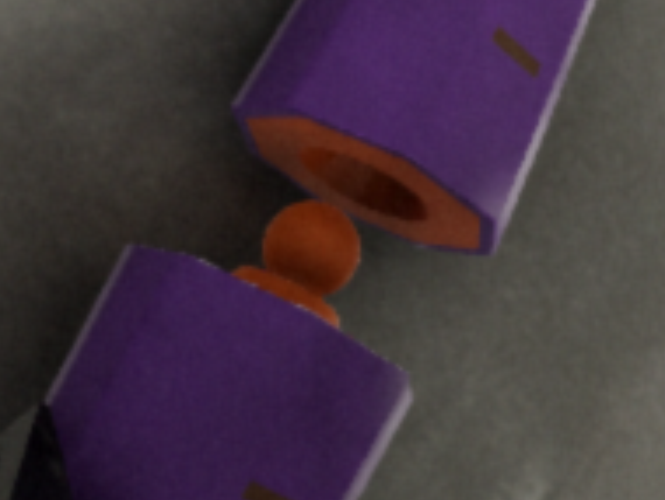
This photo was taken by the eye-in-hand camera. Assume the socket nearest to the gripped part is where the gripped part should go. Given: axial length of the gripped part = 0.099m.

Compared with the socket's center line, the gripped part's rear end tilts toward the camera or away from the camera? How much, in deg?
Toward, 2°
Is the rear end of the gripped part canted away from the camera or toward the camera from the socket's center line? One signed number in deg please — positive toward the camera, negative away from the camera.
2
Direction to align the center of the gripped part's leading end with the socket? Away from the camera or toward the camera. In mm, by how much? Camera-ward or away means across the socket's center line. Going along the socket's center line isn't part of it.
Away, 4.8 mm
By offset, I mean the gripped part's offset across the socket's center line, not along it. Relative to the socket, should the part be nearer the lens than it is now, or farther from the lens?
Farther
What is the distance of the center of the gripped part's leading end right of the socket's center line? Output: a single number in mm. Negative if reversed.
-2.0
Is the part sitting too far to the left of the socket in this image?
Yes
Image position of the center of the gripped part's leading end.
(332, 207)
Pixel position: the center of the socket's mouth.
(364, 184)
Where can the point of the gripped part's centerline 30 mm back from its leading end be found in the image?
(208, 442)
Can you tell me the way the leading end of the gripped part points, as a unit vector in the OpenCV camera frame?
[0.47, -0.81, 0.36]
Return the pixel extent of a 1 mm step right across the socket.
8.4
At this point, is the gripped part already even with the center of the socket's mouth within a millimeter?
No
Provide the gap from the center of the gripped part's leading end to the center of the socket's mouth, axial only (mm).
5.4 mm
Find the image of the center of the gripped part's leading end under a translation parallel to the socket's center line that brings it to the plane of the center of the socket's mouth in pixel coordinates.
(354, 166)
